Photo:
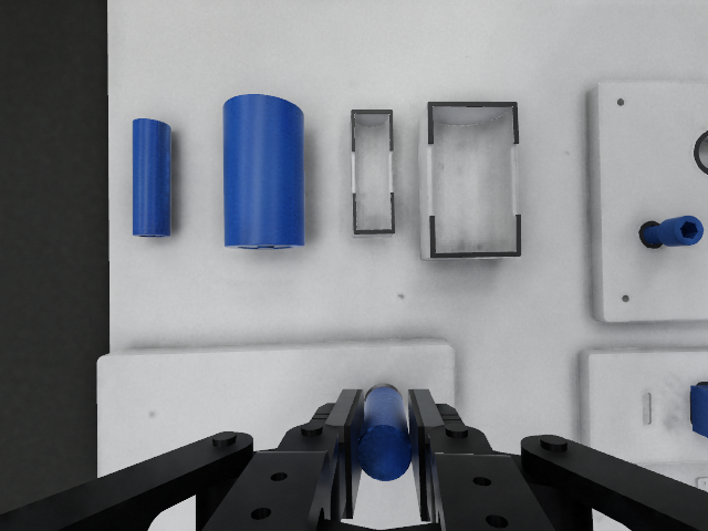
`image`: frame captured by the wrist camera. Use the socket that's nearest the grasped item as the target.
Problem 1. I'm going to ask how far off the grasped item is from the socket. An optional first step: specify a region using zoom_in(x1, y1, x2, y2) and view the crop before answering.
zoom_in(320, 360, 470, 510)
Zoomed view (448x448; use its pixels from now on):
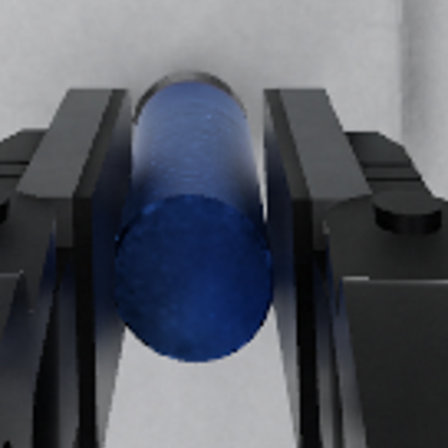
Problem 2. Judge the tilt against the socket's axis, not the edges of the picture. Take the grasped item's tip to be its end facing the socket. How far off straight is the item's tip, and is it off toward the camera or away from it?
7°, away from the camera
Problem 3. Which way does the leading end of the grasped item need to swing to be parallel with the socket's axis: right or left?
Left
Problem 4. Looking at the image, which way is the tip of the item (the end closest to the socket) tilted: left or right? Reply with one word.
right
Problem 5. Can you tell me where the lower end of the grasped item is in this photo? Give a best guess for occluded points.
x=193, y=136
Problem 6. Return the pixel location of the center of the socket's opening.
x=189, y=131
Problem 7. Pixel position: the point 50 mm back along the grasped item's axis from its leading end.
x=190, y=276
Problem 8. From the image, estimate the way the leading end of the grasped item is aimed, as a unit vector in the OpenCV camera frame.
[0.09, 0.10, 0.99]
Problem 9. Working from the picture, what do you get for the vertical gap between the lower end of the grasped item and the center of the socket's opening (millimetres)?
3.9 mm
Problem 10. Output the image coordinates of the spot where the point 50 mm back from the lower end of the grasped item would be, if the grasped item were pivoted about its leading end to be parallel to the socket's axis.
x=258, y=323
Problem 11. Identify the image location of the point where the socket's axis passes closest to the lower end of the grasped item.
x=192, y=141
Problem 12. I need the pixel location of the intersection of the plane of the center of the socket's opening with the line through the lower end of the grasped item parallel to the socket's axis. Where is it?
x=190, y=126
